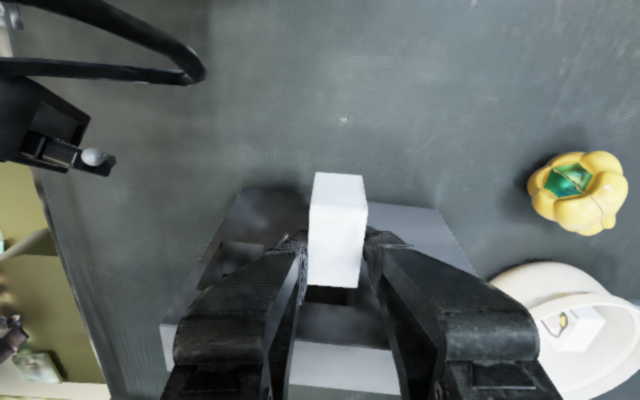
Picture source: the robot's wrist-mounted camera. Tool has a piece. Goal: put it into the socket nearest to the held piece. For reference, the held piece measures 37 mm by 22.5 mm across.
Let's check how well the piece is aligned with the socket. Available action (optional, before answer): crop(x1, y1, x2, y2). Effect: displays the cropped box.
crop(240, 170, 420, 350)
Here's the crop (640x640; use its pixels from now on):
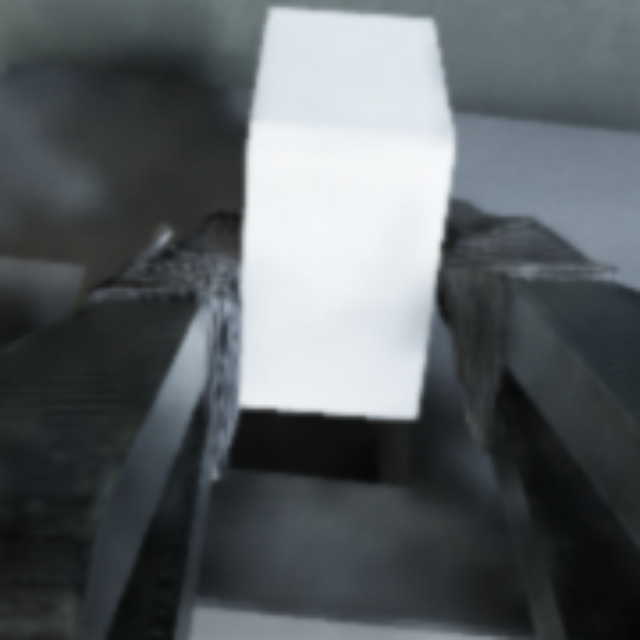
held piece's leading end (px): (327, 325)
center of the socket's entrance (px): (320, 374)
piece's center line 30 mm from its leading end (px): (345, 130)
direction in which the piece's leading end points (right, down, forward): [-0.06, 0.89, 0.45]
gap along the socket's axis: 8.6 mm
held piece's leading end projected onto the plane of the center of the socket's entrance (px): (320, 374)
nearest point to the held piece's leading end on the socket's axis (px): (328, 325)

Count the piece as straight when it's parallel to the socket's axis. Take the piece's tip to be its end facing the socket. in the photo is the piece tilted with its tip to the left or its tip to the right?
right

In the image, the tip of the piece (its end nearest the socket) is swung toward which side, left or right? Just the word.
right
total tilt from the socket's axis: 3°
